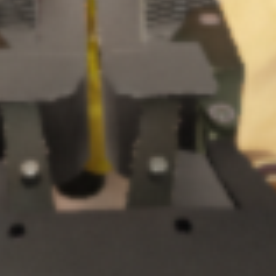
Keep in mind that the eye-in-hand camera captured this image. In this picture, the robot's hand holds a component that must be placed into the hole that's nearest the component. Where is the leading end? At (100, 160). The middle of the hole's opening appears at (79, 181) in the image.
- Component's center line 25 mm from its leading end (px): (97, 115)
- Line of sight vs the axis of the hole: 51.9°
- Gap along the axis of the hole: 2.2 mm
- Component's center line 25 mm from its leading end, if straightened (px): (96, 110)
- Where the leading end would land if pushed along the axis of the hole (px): (100, 164)
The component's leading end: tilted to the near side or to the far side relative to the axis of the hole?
Far side
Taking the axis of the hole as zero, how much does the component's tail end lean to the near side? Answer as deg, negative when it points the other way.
8.0
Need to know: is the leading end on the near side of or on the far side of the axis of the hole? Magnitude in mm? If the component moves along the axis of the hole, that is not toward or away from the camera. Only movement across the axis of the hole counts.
Can't tell exactly from this view: somewhere between 7.0 mm to the far side and 17.0 mm to the far side. I'd look again from closer, or from another side.
